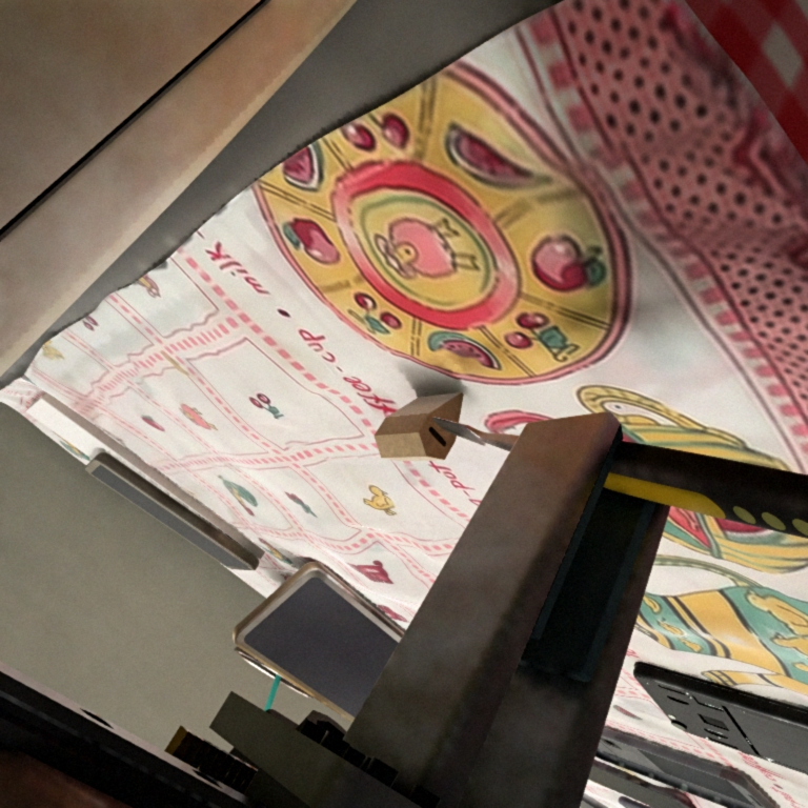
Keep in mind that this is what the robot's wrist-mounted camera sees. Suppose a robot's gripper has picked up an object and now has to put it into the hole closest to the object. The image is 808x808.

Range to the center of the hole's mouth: 20.9 cm
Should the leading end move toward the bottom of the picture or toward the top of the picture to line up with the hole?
Down
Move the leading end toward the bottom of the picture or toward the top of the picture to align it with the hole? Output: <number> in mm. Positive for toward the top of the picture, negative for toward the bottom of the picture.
-3.8
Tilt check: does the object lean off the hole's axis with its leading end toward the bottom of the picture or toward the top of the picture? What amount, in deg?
Up, 8°
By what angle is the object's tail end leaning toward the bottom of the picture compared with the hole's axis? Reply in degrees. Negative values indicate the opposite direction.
8
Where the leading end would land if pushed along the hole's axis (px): [426, 424]
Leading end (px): [437, 423]
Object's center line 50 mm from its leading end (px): [539, 445]
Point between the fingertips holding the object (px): [598, 456]
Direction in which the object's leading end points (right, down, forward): [-0.43, -0.07, 0.90]
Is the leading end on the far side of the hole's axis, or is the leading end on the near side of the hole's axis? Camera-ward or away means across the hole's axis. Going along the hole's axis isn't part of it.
Near side
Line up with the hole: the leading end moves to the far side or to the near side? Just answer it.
Far side
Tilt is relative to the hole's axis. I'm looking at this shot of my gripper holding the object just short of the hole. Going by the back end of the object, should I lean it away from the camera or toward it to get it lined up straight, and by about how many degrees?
Away from the camera, 13°
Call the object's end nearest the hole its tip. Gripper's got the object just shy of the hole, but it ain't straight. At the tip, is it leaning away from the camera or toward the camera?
Away
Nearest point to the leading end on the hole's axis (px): [448, 435]
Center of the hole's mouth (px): [437, 436]
